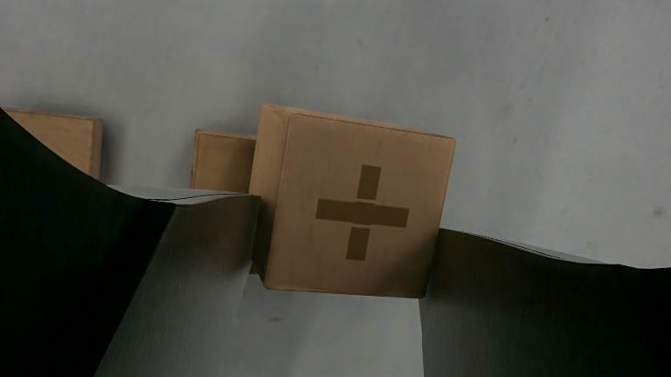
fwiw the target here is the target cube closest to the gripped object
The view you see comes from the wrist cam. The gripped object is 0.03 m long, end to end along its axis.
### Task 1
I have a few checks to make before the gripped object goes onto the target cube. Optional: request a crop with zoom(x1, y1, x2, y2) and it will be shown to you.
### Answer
zoom(130, 0, 500, 370)
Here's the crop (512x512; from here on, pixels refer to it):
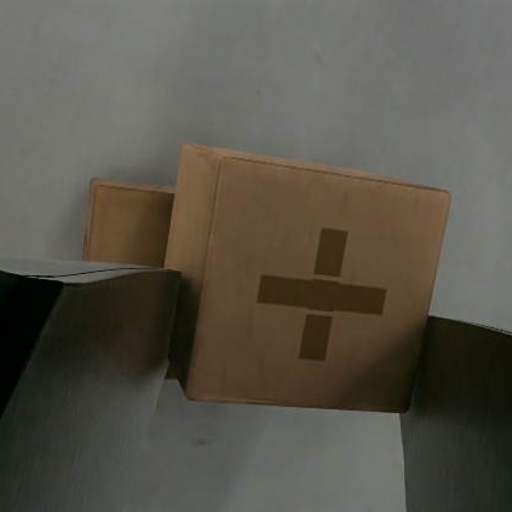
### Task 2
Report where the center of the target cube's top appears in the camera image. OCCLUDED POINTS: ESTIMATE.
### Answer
(181, 289)
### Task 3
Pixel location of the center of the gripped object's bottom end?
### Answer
(261, 250)
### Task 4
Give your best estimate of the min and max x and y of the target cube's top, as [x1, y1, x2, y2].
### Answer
[73, 182, 285, 387]
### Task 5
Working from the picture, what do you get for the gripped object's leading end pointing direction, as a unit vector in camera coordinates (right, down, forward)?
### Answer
[-0.28, -0.19, 0.94]
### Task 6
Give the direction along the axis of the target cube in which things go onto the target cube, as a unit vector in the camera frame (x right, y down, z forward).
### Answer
[-0.26, -0.14, 0.96]
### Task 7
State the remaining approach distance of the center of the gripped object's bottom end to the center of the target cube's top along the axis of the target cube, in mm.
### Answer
Unclear when looking along the axis: roughly 0 to 8 mm. A look from the side would help.
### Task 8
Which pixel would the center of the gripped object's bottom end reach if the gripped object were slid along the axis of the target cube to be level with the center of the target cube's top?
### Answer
(256, 247)
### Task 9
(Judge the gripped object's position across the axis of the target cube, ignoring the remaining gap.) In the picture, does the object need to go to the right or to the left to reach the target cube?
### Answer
It needs to go to the left.
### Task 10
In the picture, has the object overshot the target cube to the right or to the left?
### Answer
It has overshot to the right.
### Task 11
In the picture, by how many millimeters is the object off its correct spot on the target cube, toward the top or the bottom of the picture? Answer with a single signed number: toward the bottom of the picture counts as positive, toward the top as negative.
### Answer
-6.3 mm
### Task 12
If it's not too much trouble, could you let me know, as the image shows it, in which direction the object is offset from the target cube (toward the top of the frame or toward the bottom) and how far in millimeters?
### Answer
Toward the top of the frame, 6.3 mm
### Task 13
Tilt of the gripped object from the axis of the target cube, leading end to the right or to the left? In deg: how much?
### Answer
1° left
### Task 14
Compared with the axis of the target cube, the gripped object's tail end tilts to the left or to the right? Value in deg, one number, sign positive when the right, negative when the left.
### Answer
1
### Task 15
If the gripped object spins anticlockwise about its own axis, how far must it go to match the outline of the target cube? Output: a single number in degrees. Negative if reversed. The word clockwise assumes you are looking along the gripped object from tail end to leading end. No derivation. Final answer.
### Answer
1
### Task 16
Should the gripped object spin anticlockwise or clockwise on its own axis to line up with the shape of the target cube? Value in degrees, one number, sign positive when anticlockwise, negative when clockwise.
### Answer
1
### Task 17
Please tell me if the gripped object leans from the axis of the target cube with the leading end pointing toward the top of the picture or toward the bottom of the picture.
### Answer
up
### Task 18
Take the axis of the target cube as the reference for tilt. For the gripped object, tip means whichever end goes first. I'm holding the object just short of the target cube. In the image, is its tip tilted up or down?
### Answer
Up
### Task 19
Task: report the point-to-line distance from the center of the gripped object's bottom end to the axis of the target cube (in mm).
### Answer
13.8
